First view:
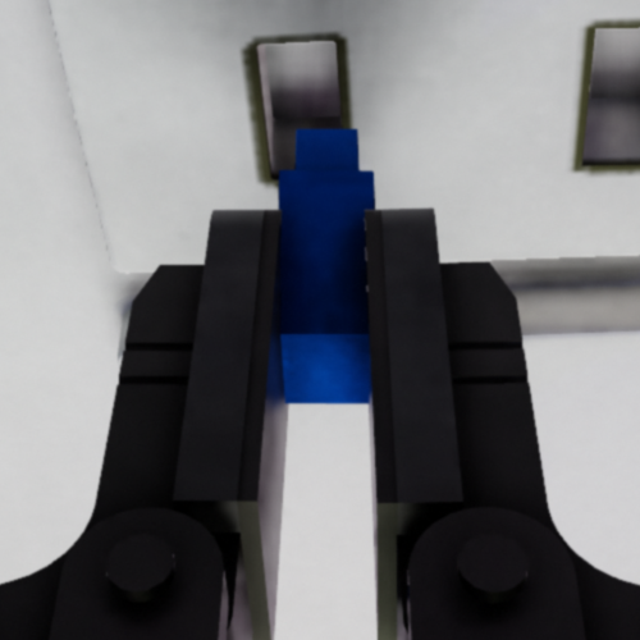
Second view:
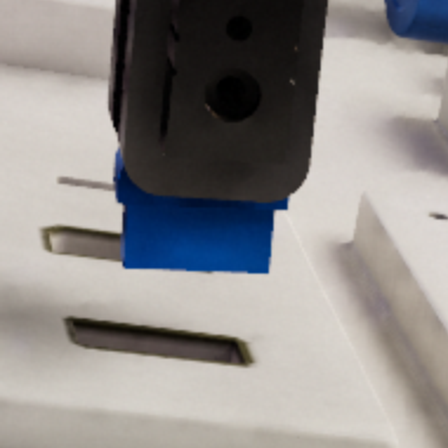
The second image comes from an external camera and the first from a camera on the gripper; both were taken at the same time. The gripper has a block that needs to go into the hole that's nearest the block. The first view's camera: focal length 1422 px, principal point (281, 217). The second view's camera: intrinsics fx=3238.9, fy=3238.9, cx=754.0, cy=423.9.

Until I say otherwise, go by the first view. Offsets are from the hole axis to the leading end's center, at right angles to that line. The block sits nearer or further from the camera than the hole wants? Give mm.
Further, 2.9 mm.
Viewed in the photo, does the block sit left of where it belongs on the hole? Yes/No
No
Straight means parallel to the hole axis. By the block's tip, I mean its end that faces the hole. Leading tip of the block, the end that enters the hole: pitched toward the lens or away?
Away
